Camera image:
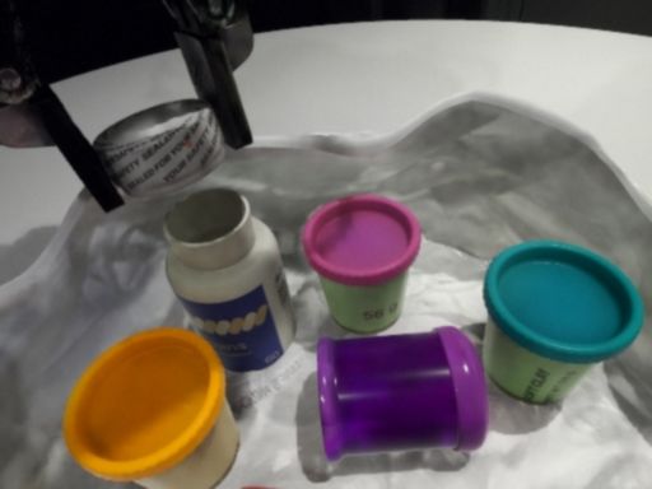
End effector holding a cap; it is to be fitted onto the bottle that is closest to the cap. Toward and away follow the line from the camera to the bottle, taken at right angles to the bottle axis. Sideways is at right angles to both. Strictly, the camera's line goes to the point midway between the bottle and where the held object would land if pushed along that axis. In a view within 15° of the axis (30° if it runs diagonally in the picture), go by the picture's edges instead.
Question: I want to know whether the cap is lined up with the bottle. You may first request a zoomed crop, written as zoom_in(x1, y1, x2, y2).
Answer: zoom_in(90, 50, 300, 260)
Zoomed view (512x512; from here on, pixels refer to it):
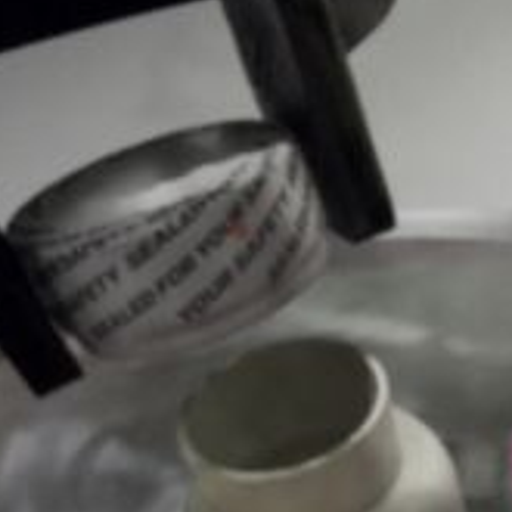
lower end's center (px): (205, 290)
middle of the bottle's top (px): (281, 402)
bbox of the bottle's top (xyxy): [175, 337, 387, 476]
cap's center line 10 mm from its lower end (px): (174, 227)
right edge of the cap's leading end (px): (326, 242)
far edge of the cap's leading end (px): (191, 248)
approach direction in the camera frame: [0.10, 0.70, 0.70]
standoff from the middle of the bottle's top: 19.3 mm
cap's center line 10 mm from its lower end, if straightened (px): (180, 229)
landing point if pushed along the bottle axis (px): (249, 392)
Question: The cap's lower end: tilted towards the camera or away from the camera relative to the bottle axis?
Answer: towards
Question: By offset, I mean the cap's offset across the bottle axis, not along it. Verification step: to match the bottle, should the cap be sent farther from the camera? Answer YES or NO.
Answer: NO
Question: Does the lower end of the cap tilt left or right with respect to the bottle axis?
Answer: right
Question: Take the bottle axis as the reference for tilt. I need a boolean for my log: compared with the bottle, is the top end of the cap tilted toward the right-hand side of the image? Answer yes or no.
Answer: no
